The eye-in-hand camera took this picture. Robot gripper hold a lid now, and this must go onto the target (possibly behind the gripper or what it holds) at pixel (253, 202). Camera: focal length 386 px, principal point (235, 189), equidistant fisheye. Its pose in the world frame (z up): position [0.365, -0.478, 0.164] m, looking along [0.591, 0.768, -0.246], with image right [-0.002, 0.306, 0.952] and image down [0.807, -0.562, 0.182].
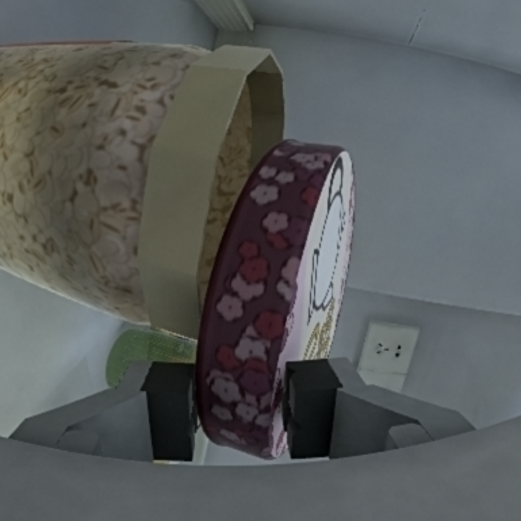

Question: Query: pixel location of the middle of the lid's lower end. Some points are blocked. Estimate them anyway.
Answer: (271, 296)
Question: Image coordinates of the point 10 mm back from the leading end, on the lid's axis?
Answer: (300, 302)
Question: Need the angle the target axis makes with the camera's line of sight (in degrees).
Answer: 79
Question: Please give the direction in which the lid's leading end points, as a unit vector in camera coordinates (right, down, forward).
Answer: [-0.90, -0.12, 0.41]
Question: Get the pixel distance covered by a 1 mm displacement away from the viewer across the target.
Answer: 0.7
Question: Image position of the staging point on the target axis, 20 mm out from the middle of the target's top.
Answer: (315, 214)
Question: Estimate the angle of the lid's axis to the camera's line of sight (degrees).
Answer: 74
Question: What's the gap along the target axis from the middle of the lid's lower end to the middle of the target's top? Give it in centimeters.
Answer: 1.13 cm
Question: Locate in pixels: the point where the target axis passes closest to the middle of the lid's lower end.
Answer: (288, 209)
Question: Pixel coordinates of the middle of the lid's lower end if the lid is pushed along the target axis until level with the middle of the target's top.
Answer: (239, 288)
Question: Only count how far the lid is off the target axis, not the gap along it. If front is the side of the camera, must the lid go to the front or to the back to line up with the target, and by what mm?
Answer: To the front, 9.3 mm.
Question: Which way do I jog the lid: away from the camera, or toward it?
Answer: toward
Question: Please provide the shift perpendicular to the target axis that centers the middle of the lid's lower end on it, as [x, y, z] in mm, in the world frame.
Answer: [-26.5, 14.0, 0.0]
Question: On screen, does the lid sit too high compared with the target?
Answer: No
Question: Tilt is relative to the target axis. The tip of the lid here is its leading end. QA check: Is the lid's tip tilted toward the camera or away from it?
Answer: The tip is tilted 10° away from the camera.
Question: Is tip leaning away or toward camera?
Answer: away
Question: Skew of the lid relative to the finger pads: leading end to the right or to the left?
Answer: left
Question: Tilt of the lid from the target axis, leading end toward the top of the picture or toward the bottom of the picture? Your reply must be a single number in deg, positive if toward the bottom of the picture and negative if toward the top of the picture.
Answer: +1
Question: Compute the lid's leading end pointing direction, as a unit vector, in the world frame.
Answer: [0.15, 0.11, -0.98]
